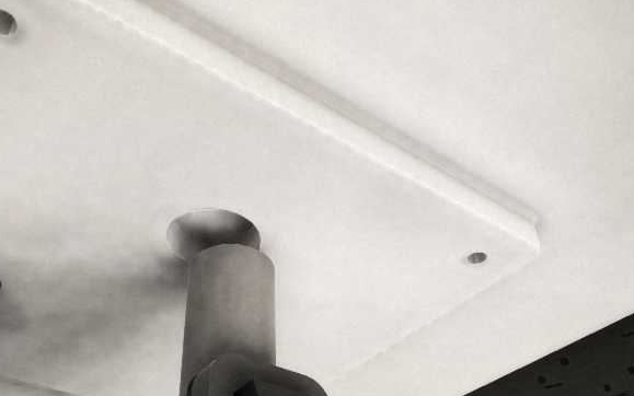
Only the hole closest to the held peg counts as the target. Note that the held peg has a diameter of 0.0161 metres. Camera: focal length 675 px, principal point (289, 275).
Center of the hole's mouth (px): (213, 240)
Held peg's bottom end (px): (232, 268)
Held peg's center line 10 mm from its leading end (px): (230, 313)
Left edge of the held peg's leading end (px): (189, 266)
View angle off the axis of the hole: 52°
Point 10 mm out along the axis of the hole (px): (210, 284)
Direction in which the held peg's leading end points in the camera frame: [-0.02, -0.81, 0.58]
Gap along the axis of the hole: 3 mm
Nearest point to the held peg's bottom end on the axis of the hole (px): (212, 252)
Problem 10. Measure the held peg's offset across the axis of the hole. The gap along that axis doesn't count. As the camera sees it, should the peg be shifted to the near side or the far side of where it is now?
the near side
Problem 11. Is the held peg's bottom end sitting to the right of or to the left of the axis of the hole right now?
Right
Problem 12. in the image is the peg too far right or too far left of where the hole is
too far right
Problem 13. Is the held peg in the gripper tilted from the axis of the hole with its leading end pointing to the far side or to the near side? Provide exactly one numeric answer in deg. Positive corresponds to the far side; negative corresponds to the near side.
0
